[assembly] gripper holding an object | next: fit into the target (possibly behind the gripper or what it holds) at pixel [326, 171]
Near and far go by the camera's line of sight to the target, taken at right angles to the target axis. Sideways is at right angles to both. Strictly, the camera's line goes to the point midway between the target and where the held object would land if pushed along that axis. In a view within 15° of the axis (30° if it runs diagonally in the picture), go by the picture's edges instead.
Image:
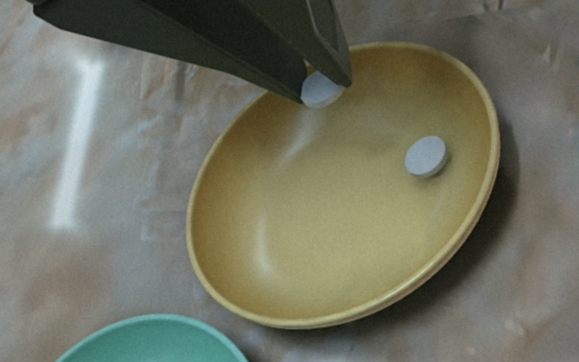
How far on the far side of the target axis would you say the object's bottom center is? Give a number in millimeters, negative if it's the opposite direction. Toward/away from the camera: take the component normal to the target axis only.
3

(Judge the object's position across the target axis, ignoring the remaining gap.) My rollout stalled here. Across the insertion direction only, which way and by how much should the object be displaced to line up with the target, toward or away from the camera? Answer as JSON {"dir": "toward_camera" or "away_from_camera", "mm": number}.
{"dir": "toward_camera", "mm": 3}
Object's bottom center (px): (326, 93)
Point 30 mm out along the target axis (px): (278, 108)
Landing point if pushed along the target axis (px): (358, 139)
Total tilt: 2°
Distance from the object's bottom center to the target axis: 13 mm
